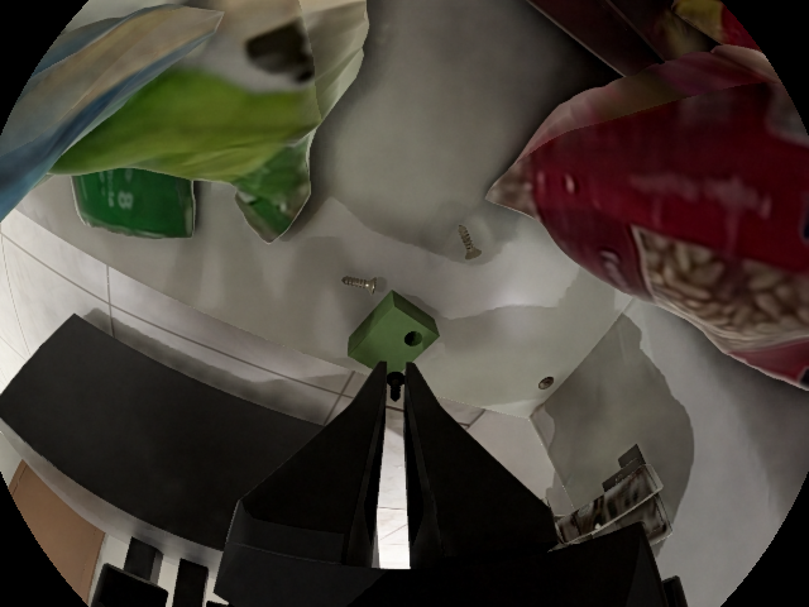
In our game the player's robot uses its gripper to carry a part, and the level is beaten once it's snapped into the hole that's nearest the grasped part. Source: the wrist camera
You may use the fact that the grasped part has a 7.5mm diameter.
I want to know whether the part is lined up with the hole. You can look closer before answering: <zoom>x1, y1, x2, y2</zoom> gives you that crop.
<zoom>320, 270, 450, 400</zoom>
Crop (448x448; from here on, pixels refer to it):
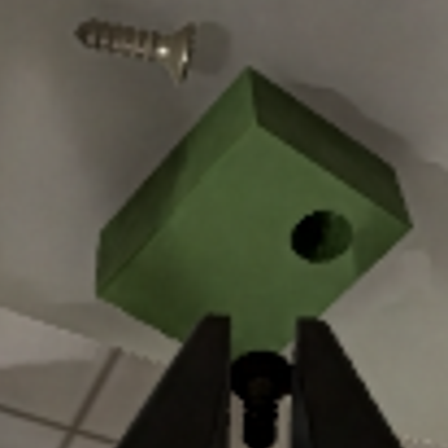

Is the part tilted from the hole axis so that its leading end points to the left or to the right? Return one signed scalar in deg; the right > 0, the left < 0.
5

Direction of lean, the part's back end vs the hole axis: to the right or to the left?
left
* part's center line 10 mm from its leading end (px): [259, 437]
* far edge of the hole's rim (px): [325, 262]

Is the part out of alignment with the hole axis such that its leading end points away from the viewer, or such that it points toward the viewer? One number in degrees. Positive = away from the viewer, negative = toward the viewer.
5
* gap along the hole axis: 24.9 mm
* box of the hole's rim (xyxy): [289, 210, 353, 262]
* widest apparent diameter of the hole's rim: 65 px
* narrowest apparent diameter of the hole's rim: 51 px
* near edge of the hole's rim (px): [318, 211]
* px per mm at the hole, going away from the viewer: 6.0
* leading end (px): [261, 374]

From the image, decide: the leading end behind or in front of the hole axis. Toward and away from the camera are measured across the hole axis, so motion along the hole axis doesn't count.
in front

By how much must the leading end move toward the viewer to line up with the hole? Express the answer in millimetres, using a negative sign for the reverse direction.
-1.9
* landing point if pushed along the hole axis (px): [246, 238]

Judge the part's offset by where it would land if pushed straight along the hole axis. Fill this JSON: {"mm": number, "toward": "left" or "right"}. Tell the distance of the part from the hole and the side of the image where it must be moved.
{"mm": 9.8, "toward": "right"}
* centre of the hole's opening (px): [321, 237]
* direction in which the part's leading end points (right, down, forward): [0.00, -0.45, 0.89]
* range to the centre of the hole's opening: 13.6 cm
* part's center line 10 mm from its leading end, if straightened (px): [269, 441]
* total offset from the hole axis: 10.0 mm
